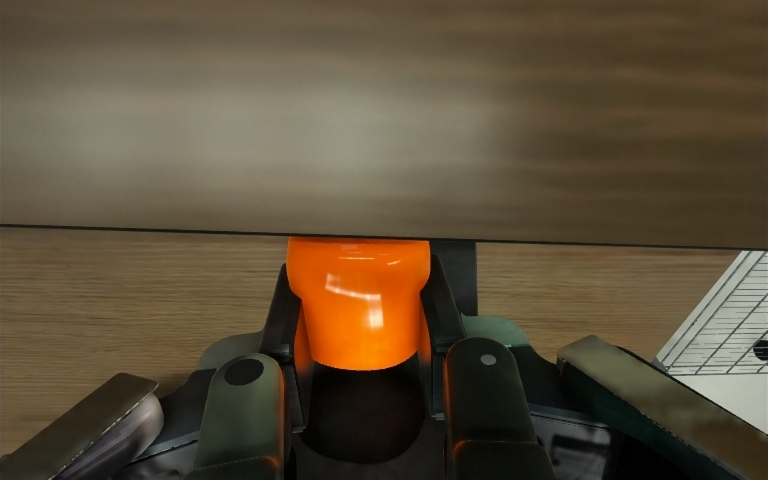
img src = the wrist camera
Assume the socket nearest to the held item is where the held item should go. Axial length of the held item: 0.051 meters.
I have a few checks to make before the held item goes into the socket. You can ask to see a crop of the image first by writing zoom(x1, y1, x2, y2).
zoom(150, 120, 510, 480)
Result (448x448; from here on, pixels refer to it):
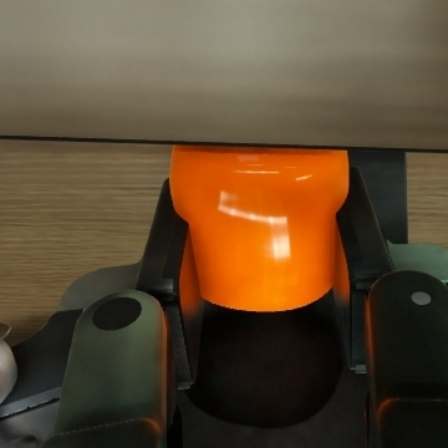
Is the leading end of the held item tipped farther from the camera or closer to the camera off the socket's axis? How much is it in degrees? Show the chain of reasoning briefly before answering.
Leading end at [266, 261]
20 mm back along its center line: [259, 181]
If it were straight, that would be at [260, 194]
The difference has a component of 15.2 px farther from the camera
At about 3.78 px/mm, that's 15.2 / 3.78 = 4.0 mm
Its tail end leans asin(4.0 / 20) = 12° that way, so its leading end points closer to the camera
=> Closer, 12°
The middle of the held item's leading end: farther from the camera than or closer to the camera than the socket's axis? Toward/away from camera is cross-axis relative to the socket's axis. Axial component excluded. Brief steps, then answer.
Leading end at [266, 261], socket at [262, 347]
Gap along the axis ≈ 20.0 mm
Pushed straight in, it lands at [271, 315]
Its miss has a component of 30.7 px farther from the camera
Scale that way ≈ 3.96 px/mm
Offset = 30.7 / 3.96 = 7.8 mm
=> Farther
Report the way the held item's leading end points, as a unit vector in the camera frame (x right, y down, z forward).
[0.05, 0.86, 0.50]
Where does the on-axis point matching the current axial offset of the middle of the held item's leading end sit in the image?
[256, 294]
